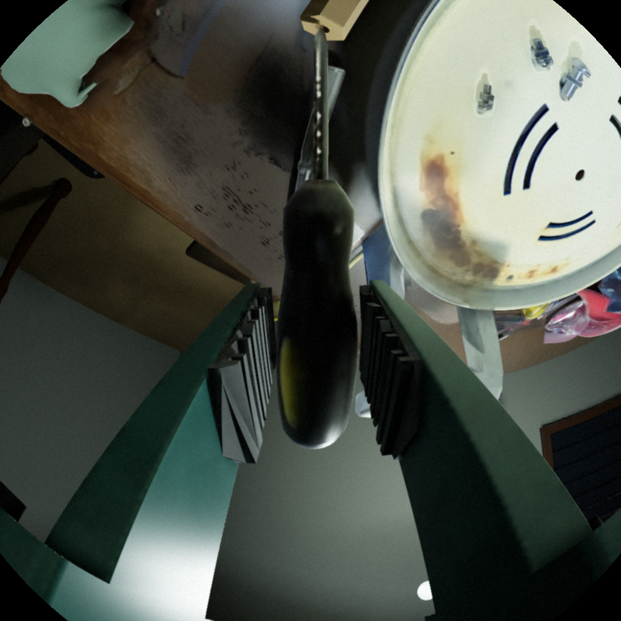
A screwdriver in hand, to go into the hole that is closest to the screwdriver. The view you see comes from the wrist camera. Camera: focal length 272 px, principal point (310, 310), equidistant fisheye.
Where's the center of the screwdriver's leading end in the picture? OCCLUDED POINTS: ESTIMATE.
(320, 28)
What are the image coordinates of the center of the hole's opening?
(322, 28)
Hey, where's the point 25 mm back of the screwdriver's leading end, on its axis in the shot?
(319, 90)
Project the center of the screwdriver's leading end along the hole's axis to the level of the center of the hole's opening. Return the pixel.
(323, 23)
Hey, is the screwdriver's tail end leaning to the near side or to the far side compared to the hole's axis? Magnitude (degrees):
12° to the near side
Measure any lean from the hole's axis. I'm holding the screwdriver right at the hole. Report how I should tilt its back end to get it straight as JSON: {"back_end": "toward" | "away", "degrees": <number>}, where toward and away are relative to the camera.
{"back_end": "away", "degrees": 12}
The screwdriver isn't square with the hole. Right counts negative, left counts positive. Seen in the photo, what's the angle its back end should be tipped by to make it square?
20°
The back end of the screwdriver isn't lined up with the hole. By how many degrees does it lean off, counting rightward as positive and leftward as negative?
+20°
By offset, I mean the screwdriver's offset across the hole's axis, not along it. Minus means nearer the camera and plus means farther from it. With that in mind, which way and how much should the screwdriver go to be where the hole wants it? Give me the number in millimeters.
+3.9 mm
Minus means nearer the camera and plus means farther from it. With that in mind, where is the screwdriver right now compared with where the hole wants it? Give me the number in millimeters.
-3.9 mm
